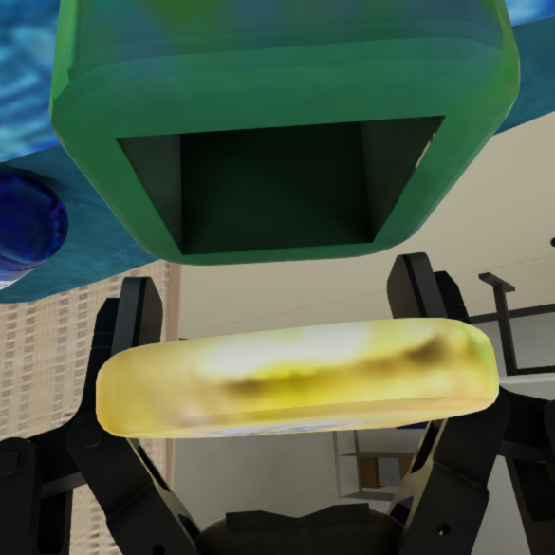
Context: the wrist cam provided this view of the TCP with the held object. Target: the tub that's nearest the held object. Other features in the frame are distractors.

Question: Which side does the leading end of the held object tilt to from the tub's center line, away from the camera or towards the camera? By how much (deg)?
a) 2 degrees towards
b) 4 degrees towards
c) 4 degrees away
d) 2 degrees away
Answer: c
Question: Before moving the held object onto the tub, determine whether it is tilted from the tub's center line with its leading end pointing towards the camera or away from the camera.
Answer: away
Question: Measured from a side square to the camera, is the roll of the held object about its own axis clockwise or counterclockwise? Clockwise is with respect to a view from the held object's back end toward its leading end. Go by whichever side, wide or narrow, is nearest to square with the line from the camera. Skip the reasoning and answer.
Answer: clockwise
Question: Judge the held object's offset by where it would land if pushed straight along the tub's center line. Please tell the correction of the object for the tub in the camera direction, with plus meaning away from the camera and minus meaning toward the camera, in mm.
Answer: -27.4 mm
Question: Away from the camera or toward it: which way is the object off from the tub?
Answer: away
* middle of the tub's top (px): (279, 209)
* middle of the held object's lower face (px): (284, 363)
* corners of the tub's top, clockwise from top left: (29, 107), (547, 73), (397, 258), (158, 271)
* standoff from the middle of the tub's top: 27.9 mm
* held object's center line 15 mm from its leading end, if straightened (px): (288, 427)
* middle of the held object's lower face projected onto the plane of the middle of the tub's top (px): (277, 252)
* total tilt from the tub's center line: 4 degrees
